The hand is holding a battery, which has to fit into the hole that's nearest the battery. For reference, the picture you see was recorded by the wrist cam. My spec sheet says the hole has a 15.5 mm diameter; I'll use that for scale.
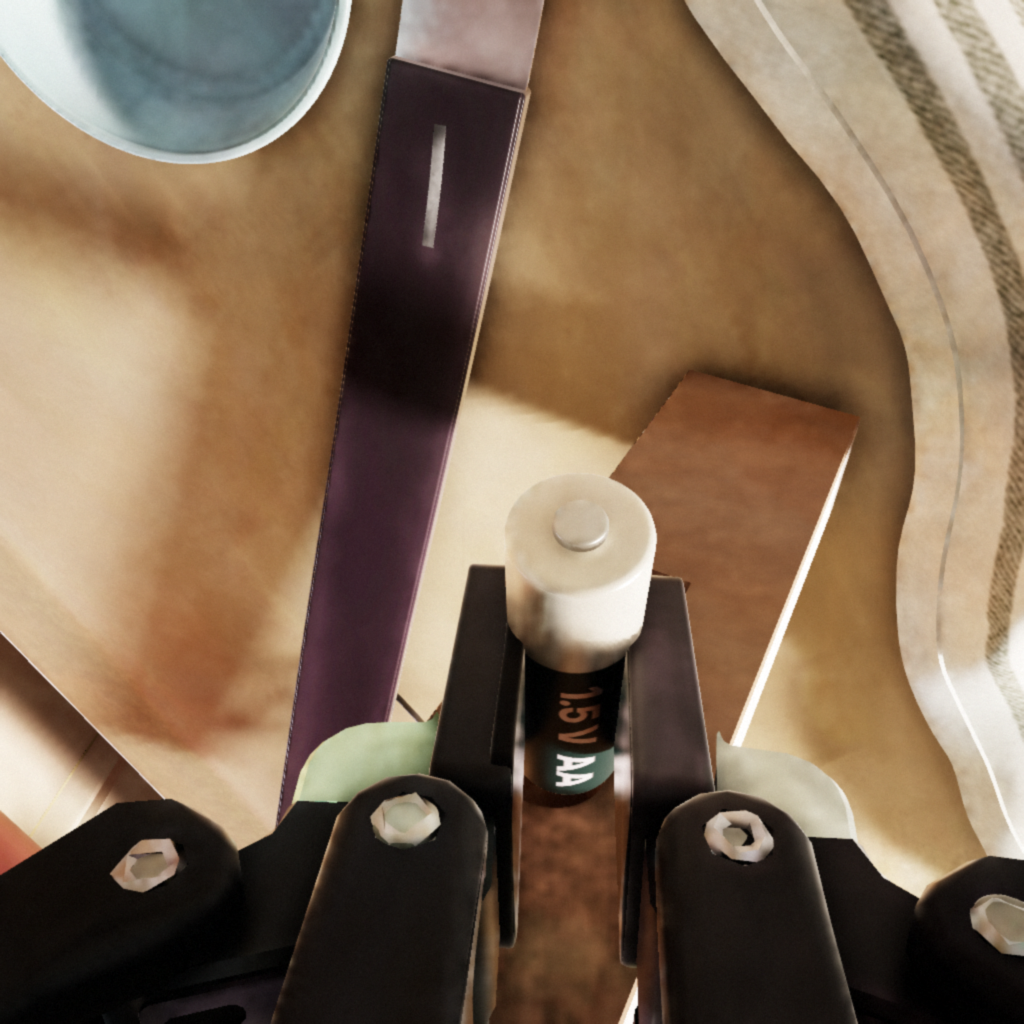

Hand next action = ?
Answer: Tilt the battery's rear end 2 degrees right and 19 degrees to the far side, pivoting on its leading end. Shift the battery 2 mm left. Then slide it straight in.
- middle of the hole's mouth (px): [549, 760]
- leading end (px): [566, 745]
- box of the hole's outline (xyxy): [491, 716, 608, 807]
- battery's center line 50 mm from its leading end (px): [580, 523]
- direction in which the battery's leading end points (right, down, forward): [0.02, 0.59, 0.81]
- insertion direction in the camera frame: [-0.08, 0.81, 0.58]
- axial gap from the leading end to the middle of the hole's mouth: 3 mm
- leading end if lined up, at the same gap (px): [552, 744]
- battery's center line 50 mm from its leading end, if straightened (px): [621, 414]
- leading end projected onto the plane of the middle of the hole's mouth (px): [563, 761]
